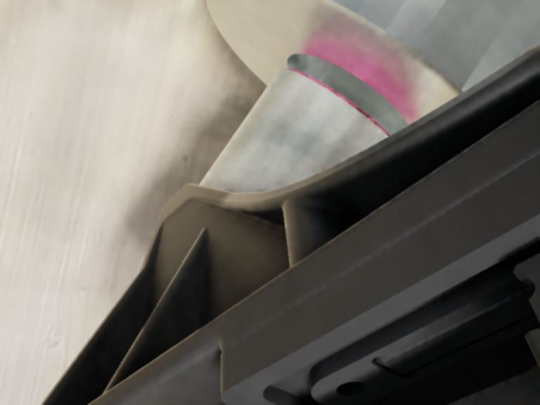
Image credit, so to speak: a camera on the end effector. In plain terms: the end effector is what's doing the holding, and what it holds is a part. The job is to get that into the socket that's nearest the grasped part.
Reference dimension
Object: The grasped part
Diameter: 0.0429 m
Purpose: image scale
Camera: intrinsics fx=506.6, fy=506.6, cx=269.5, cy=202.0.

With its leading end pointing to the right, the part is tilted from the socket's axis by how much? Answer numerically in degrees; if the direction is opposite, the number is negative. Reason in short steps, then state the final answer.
Leading end at (340, 109)
20 mm back along its center line: (301, 165)
If it were straight, that would be at (302, 165)
The difference has a component of 1.7 px to the left
At about 3.38 px/mm, that's 1.7 / 3.38 = 0.5 mm
Its tail end leans asin(0.5 / 20) = 1° that way, so its leading end points to the right
Answer: 1
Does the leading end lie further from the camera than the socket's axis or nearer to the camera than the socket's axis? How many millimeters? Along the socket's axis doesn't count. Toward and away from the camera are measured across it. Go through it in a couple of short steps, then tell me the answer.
Leading end at (340, 109), socket at (347, 100)
Gap along the axis ≈ 4.6 mm
Pushed straight in, it lands at (348, 97)
Its miss has a component of 3.7 px nearer to the camera
Scale that way ≈ 1.0 px/mm
Offset = 3.7 / 1.0 = 3.7 mm
Answer: nearer, 3.7 mm
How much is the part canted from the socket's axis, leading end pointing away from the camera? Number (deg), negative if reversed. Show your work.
If it were straight, the part would be seen about 74° from end-on
It's seen about 81° from end-on
Its tail end leans 81 - 74 = 7° further from the camera, so its leading end points nearer to the camera
Answer: -7
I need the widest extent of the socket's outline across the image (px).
145 px
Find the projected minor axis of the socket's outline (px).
43 px
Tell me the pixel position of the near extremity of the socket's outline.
(361, 79)
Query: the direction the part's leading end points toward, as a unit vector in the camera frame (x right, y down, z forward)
[0.58, -0.81, -0.06]
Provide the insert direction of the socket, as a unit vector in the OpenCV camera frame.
[0.56, -0.83, 0.05]
